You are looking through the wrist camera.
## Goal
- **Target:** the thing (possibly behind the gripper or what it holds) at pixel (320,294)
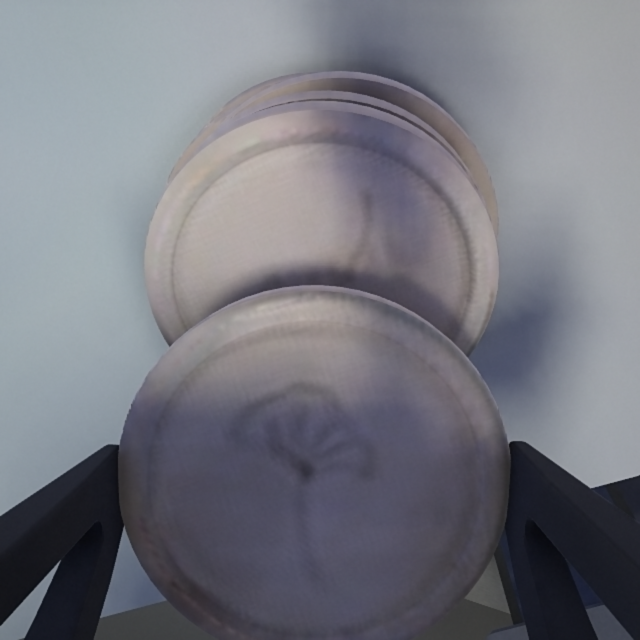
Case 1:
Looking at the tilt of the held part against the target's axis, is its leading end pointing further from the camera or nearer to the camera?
Further
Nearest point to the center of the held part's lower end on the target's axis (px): (317, 356)
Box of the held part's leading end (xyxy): [131, 285, 499, 635]
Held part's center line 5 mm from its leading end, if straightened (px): (313, 487)
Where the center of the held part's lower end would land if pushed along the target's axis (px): (317, 397)
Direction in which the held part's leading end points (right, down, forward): [0.01, -0.15, 0.99]
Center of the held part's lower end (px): (314, 469)
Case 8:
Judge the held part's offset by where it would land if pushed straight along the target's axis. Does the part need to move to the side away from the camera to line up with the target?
No
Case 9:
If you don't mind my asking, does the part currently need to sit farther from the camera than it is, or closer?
closer
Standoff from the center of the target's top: 23.9 mm
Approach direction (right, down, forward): [0.02, -0.52, 0.85]
